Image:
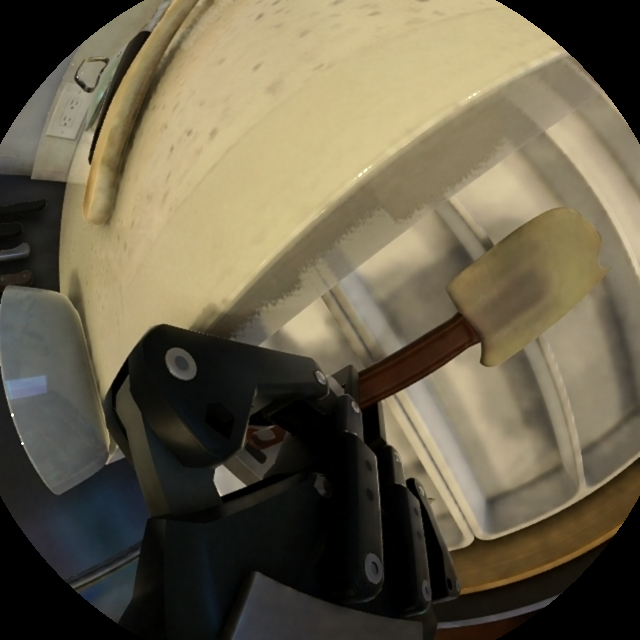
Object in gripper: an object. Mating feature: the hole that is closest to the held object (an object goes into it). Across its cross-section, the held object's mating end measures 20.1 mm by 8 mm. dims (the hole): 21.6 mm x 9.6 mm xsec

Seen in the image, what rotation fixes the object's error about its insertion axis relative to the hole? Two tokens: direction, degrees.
anticlockwise 8
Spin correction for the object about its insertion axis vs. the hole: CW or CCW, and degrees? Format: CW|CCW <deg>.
CCW 8
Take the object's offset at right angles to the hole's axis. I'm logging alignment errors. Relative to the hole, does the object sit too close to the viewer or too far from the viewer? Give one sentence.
It sits too close to the viewer.
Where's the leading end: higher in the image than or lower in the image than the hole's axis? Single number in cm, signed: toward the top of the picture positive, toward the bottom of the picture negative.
1.05
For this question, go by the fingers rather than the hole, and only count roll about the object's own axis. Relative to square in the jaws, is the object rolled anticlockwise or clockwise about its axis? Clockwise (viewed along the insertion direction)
clockwise
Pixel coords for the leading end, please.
[250, 440]
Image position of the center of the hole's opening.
[255, 452]
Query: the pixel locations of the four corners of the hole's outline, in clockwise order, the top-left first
[249, 439], [268, 457], [262, 465], [243, 447]
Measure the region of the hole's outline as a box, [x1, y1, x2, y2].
[243, 439, 268, 465]
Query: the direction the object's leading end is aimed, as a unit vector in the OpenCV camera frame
[-0.72, 0.54, 0.43]
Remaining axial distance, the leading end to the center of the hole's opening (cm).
0.79 cm
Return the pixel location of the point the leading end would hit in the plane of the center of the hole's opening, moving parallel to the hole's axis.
[245, 442]
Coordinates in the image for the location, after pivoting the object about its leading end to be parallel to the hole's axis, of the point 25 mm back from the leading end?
[270, 432]
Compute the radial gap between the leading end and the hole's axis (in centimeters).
1.18
